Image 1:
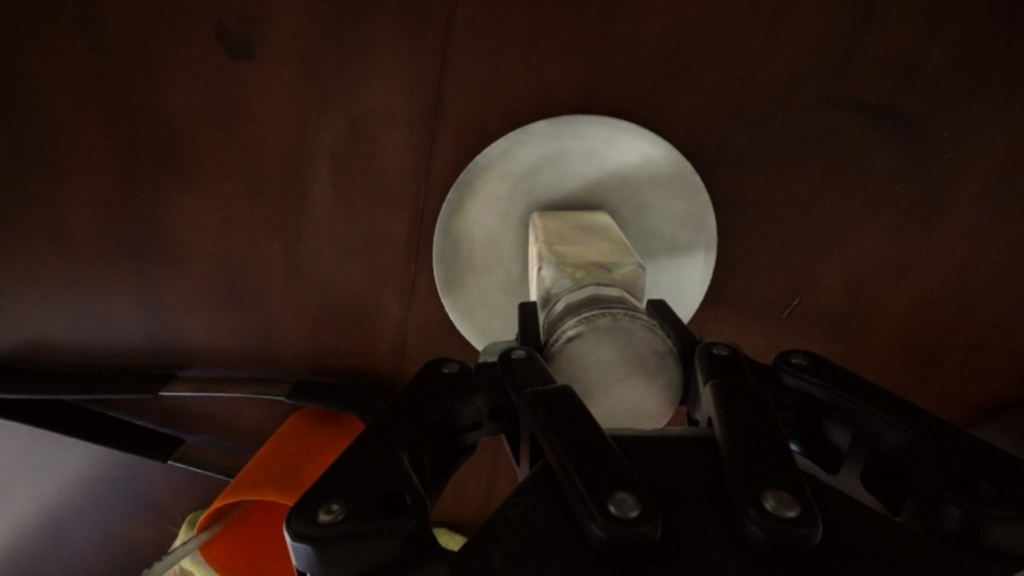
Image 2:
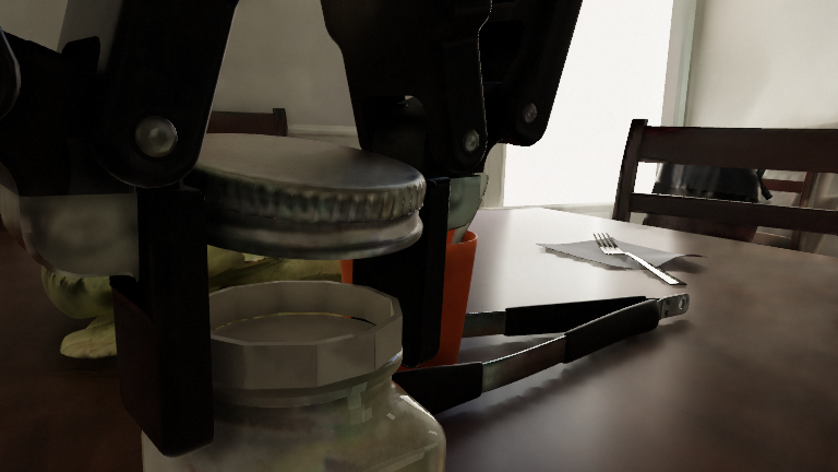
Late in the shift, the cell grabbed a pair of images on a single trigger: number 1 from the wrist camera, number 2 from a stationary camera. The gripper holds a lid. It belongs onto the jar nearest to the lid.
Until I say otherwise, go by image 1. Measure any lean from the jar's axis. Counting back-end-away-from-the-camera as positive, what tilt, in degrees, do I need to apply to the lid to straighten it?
10 degrees
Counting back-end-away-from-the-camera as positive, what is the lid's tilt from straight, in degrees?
-10 degrees
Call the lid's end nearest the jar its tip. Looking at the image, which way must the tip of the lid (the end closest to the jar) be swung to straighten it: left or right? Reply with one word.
right
